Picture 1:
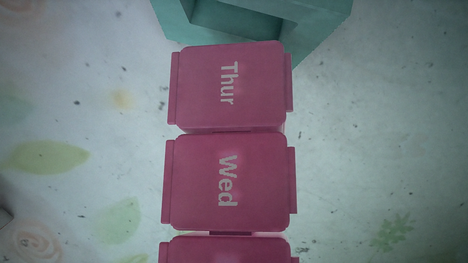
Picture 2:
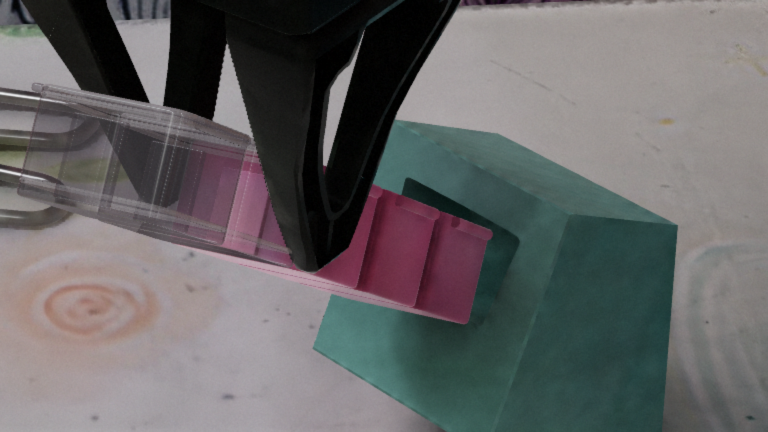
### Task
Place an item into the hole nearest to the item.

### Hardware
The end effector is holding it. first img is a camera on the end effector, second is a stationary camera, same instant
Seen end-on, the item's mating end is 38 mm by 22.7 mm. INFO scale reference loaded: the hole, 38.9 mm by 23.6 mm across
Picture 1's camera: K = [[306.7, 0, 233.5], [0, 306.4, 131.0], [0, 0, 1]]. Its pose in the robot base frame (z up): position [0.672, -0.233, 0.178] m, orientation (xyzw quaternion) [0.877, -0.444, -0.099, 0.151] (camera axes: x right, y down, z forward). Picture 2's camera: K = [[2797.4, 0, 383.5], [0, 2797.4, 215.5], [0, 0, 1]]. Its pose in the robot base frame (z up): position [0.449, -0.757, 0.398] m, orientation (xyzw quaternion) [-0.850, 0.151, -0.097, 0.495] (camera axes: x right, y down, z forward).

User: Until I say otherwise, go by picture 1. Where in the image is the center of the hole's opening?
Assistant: [235, 22]
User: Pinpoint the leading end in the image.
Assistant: [235, 59]
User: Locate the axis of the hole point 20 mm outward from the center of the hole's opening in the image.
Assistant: [221, 78]
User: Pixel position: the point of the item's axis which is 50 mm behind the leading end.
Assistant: [234, 207]
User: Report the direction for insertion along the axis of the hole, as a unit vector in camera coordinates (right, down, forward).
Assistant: [0.23, -0.97, 0.07]
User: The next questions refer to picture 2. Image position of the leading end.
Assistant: [419, 264]
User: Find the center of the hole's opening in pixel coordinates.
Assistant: [446, 252]
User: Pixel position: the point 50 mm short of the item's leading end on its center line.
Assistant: [322, 230]
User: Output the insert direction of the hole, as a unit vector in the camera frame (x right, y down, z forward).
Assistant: [0.66, 0.06, 0.75]
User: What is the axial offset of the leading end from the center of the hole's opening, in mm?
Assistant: 12 mm
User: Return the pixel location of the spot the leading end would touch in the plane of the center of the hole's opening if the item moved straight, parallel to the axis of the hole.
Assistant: [451, 267]
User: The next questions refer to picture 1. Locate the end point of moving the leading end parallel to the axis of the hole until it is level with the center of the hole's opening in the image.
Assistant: [242, 27]
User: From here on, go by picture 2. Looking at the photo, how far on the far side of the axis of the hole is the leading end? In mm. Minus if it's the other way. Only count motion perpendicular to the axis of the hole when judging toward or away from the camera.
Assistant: -2
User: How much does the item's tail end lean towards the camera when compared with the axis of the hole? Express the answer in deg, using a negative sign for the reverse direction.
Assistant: +15.2
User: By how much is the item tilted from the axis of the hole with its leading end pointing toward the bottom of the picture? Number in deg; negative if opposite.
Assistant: +6.7
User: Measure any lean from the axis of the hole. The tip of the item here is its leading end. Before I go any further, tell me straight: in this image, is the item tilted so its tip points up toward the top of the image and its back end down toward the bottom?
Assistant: No
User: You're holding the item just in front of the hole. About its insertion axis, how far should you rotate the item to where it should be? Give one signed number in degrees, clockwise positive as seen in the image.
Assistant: +13.7°
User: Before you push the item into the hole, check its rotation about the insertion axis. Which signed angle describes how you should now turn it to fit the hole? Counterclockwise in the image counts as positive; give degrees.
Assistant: -13.7°
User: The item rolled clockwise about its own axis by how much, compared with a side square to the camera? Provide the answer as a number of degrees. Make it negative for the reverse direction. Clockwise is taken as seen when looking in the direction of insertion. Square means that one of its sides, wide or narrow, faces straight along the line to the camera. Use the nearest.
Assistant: -6.9
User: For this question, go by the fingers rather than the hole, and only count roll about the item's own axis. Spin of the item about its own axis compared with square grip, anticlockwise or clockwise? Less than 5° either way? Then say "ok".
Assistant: Anticlockwise
